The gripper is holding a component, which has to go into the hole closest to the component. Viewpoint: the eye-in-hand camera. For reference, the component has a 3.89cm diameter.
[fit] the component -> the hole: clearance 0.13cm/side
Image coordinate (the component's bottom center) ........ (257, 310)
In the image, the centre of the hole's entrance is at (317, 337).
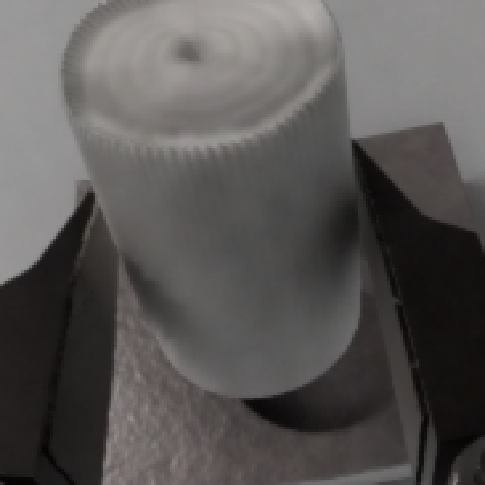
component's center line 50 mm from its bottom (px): (211, 119)
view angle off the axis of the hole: 17°
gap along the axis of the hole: 19 mm
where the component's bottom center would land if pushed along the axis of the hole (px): (266, 339)
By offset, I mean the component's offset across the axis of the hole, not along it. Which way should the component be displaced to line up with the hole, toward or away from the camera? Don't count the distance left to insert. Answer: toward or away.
toward
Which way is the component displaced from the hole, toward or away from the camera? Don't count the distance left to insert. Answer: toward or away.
away
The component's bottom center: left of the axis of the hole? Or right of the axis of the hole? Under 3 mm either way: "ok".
left
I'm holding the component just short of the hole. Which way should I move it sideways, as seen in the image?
Right.
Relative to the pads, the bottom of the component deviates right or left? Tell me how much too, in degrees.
0°
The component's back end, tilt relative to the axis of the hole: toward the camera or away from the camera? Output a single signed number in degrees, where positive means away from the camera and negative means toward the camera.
12
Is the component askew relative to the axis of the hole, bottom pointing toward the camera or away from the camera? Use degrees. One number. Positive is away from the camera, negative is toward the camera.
-12
